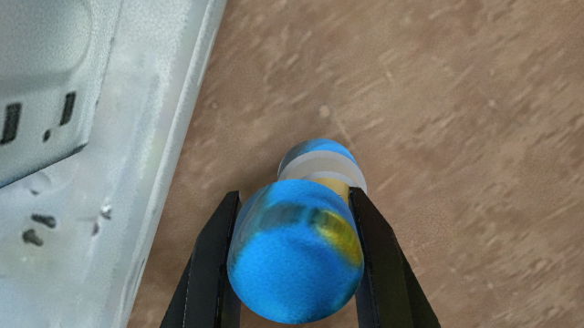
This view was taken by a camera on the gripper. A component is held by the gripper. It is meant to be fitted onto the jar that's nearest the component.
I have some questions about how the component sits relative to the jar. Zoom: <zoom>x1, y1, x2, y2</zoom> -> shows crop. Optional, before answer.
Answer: <zoom>120, 68, 380, 328</zoom>
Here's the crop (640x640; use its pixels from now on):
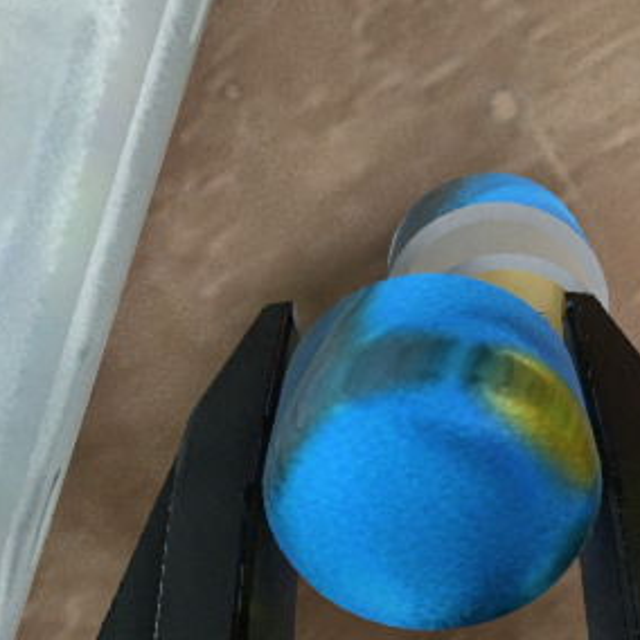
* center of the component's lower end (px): (431, 402)
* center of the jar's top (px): (504, 357)
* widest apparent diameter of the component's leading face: 294 px
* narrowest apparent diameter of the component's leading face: 251 px
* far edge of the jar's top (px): (513, 455)
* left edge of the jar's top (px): (395, 367)
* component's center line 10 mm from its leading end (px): (431, 454)
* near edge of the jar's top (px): (495, 252)
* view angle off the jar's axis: 23°
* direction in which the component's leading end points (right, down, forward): [0.00, -0.38, 0.92]
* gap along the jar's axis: 11.7 mm
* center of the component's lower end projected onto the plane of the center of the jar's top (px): (430, 362)

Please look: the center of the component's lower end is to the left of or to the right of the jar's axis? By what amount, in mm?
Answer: left, 9.2 mm

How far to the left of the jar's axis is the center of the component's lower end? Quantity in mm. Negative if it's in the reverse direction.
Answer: +9.2

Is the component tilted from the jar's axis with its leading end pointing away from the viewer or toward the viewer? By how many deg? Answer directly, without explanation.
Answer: toward, 7°
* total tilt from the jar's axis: 7°
